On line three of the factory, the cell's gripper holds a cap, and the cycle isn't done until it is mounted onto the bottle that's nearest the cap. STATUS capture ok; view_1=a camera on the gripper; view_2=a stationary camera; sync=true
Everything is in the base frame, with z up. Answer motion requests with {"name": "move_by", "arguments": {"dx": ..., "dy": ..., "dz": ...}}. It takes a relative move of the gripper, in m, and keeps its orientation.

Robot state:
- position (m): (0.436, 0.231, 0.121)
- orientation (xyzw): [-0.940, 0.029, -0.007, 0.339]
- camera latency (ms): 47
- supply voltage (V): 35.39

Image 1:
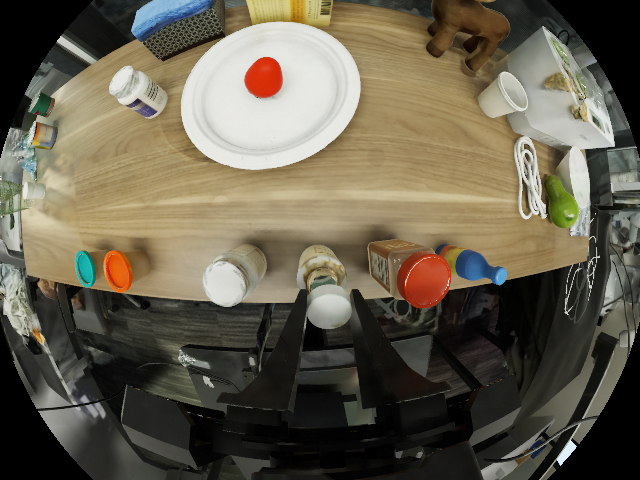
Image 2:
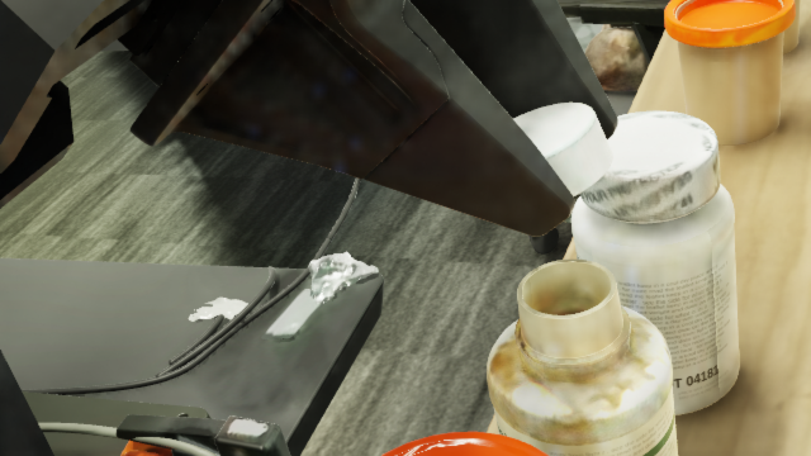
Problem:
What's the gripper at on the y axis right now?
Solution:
0.231
